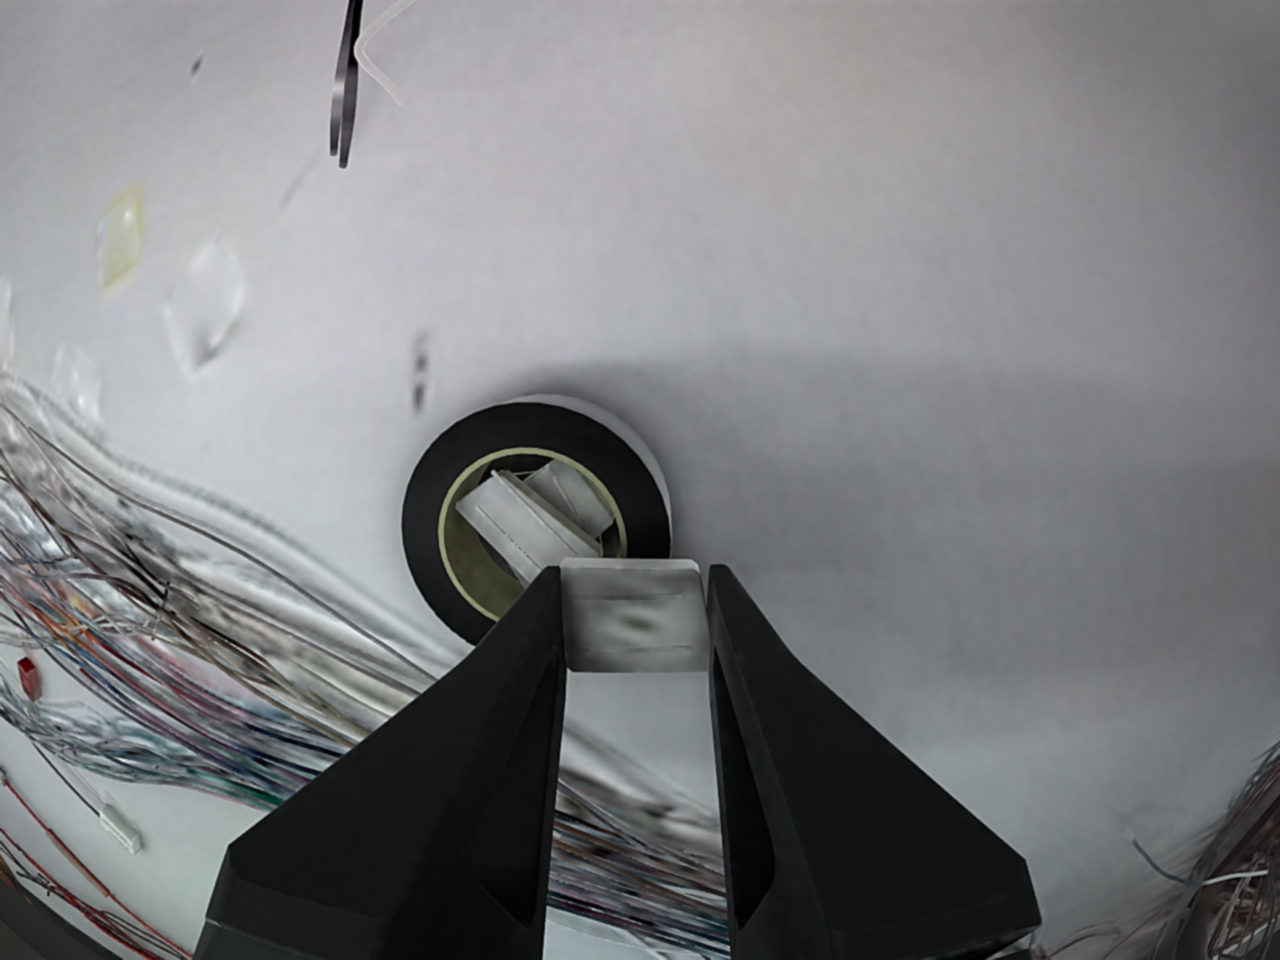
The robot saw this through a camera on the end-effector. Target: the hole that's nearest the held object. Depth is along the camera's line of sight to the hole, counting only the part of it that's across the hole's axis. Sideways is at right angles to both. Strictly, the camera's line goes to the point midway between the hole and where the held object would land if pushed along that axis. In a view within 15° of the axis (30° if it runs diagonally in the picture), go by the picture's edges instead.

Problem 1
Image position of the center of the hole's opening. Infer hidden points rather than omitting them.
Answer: (529, 544)
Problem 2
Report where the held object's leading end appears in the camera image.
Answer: (637, 608)
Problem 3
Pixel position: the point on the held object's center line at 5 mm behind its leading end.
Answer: (636, 615)
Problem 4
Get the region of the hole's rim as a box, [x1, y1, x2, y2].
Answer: [444, 452, 620, 625]
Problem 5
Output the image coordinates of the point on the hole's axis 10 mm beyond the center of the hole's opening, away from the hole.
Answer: (517, 561)
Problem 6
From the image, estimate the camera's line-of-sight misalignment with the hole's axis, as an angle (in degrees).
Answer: 23 degrees
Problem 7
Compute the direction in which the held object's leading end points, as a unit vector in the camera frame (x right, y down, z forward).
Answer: [0.03, -0.07, 1.00]
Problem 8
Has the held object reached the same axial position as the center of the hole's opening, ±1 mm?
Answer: No
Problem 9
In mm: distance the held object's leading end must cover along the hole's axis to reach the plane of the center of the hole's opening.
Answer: 6.5 mm
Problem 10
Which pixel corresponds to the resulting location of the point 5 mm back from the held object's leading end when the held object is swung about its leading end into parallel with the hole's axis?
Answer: (636, 619)
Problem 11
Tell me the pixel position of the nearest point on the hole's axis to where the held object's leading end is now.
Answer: (521, 555)
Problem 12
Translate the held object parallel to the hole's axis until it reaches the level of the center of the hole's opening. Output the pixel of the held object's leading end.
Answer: (639, 594)
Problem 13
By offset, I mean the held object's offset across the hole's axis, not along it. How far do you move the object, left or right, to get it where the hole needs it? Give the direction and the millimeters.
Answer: 24.5 mm left
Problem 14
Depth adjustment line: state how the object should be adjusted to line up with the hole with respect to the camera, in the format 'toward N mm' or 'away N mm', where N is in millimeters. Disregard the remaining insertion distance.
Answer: toward 2.0 mm
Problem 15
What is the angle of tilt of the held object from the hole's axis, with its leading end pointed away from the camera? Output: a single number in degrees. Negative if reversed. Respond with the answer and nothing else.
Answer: +8
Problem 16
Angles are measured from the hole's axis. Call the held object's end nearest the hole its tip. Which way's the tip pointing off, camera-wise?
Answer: Away from the camera.
